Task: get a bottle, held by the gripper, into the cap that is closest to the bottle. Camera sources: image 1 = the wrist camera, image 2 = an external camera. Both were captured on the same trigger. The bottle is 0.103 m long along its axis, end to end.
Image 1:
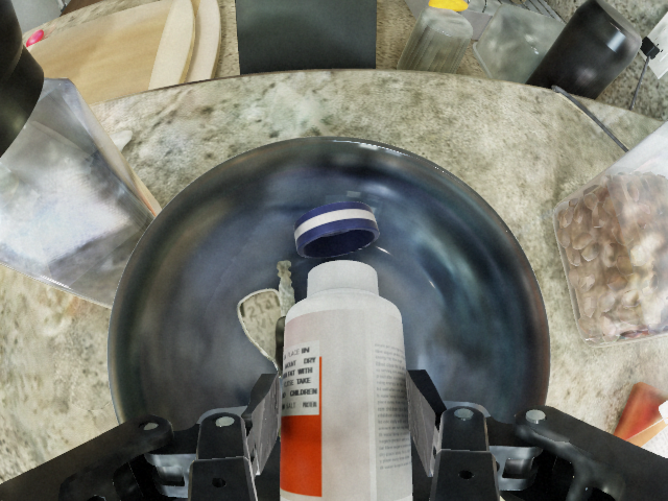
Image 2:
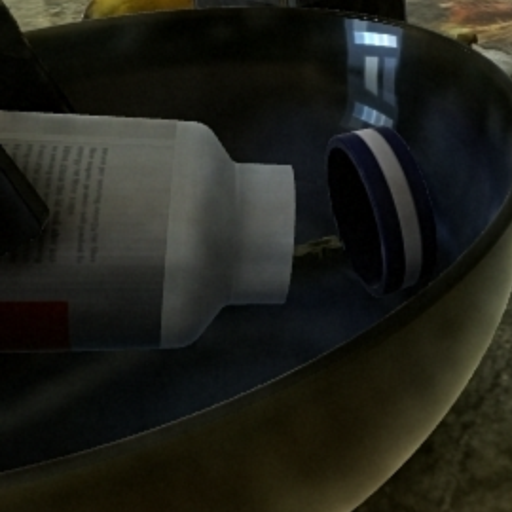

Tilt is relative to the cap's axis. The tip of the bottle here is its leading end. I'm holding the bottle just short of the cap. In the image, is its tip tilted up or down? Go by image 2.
Down
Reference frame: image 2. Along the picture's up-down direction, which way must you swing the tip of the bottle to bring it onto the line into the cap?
Upward
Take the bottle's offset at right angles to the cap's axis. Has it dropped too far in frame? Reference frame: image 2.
No
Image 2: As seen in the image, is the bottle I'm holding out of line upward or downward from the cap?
upward
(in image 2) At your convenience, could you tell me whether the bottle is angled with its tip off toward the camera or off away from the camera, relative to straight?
Toward
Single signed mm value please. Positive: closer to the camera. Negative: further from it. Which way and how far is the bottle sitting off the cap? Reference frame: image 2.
-2
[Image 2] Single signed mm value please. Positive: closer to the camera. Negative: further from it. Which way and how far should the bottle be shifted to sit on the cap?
2
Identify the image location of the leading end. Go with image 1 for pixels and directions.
(342, 277)
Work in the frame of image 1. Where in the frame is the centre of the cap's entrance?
(338, 244)
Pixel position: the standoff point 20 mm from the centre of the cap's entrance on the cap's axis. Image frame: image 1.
(348, 285)
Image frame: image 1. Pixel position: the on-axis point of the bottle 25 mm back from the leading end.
(343, 329)
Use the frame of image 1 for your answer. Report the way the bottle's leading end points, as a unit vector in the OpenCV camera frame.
[-0.01, -0.85, 0.53]
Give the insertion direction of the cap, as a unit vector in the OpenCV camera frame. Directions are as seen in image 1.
[-0.21, -0.93, 0.29]
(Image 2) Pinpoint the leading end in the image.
(286, 233)
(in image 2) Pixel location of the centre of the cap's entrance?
(353, 217)
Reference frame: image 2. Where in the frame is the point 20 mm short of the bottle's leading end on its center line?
(195, 232)
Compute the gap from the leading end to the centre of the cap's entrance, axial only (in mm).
16
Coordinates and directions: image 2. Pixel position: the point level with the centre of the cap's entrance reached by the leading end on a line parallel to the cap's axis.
(350, 213)
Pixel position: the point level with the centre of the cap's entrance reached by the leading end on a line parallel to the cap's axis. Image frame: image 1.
(335, 245)
